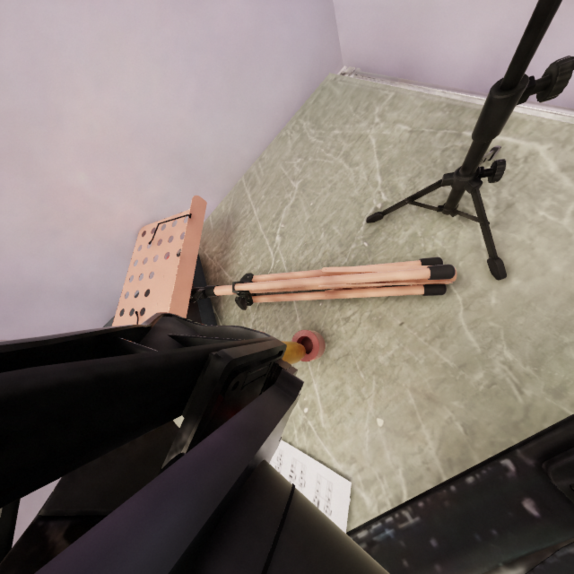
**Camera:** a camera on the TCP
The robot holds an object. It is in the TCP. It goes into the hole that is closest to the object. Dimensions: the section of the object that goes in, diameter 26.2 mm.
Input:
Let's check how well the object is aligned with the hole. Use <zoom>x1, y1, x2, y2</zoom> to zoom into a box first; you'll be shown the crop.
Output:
<zoom>240, 290, 340, 390</zoom>
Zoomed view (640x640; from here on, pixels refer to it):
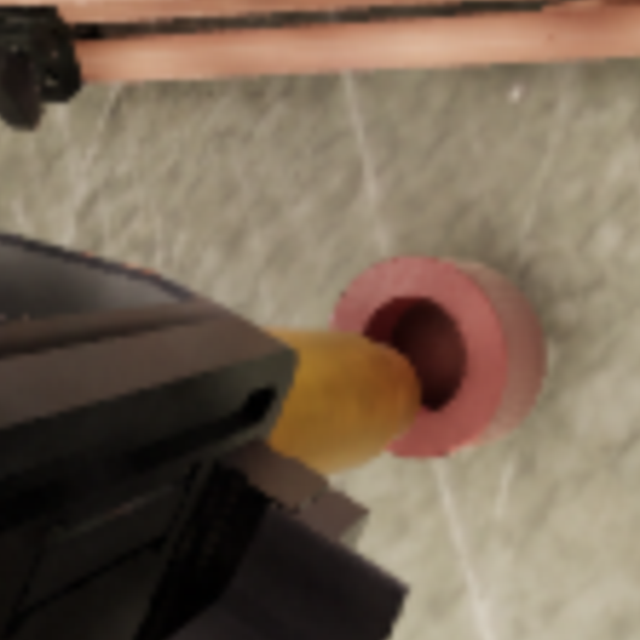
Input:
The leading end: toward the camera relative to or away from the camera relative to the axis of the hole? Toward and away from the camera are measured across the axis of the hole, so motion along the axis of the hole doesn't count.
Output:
away
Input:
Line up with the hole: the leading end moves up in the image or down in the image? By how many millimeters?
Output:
up, 8.2 mm
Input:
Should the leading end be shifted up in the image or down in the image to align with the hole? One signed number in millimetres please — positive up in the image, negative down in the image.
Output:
8.2
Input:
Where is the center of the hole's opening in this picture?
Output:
(411, 354)
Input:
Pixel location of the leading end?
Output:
(377, 393)
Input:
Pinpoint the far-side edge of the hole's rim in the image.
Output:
(359, 360)
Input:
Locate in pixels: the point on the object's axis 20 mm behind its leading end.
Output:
(341, 398)
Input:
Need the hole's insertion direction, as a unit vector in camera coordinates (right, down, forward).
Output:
[0.46, 0.25, 0.85]
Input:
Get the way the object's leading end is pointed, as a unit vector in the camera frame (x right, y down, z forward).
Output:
[0.47, 0.25, 0.85]
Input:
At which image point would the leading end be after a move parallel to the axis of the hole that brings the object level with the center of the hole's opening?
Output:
(378, 393)
